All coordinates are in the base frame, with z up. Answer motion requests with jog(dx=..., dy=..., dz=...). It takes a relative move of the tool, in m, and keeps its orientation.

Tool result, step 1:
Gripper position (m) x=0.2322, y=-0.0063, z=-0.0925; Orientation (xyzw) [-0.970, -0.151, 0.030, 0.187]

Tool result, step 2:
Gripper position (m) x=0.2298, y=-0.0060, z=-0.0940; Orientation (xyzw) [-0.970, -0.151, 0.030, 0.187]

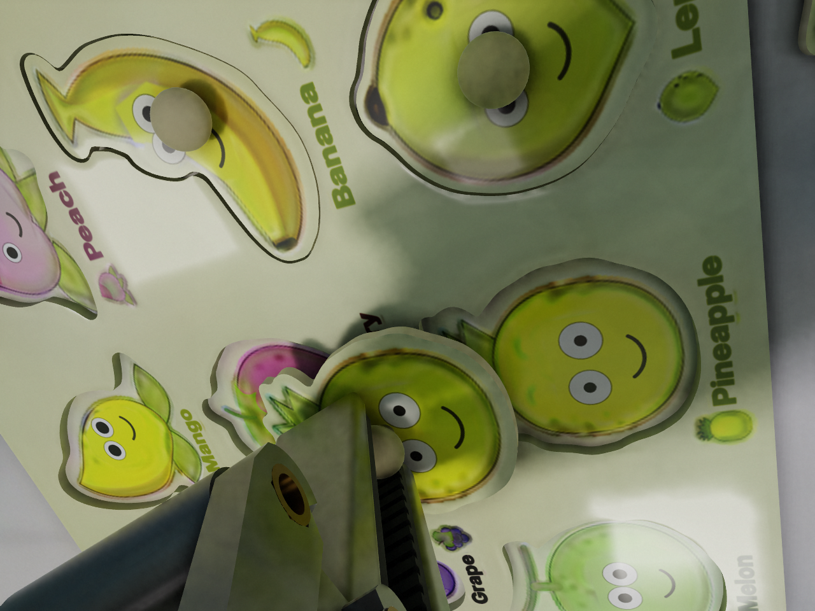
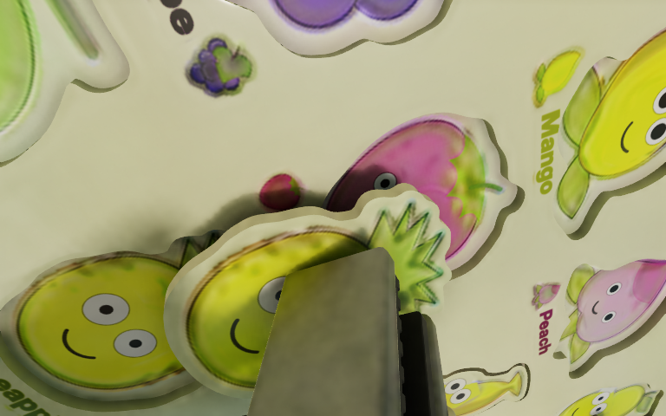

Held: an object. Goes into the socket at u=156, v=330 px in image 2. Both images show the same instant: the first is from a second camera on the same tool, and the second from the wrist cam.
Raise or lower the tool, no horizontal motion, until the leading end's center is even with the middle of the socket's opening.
jog(dx=0.0000, dy=0.0000, dz=-0.0113)
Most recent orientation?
[-0.970, -0.151, 0.030, 0.187]
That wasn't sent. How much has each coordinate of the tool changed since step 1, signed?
x=-0.0024, y=0.0003, z=-0.0015
